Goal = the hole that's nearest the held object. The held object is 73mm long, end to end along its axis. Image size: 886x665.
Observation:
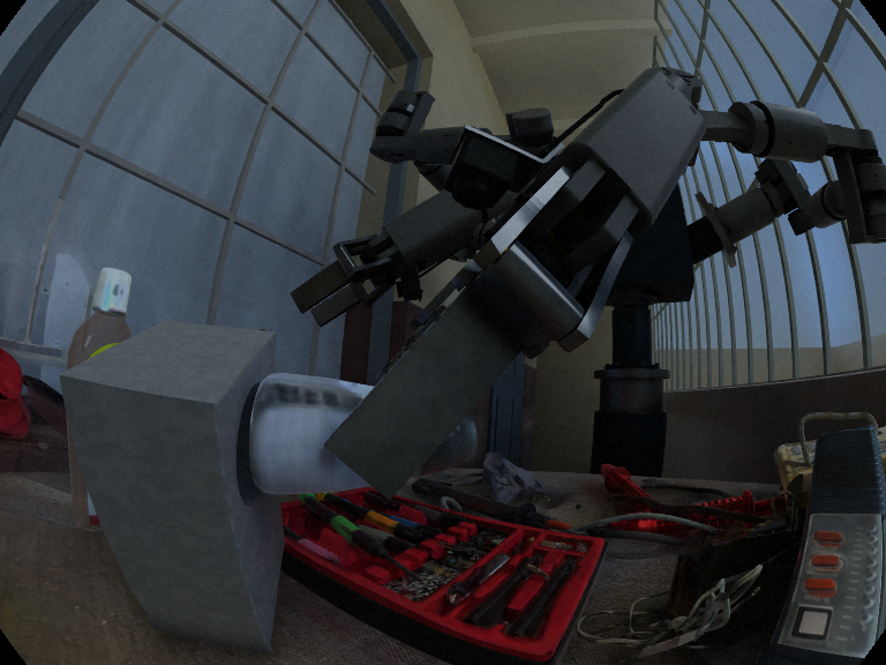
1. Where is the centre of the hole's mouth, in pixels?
[254, 443]

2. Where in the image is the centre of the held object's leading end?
[263, 431]

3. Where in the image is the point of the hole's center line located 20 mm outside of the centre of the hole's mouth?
[311, 449]

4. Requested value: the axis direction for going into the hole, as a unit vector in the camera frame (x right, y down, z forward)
[-0.96, -0.10, -0.25]

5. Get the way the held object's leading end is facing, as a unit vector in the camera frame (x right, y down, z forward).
[-0.96, -0.08, -0.25]

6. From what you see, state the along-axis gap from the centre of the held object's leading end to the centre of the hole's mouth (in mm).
2.9 mm

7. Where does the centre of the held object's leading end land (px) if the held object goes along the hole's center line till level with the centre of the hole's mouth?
[255, 430]

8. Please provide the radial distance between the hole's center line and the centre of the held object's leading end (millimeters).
4.4 mm

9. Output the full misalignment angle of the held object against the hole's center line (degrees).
1 degree
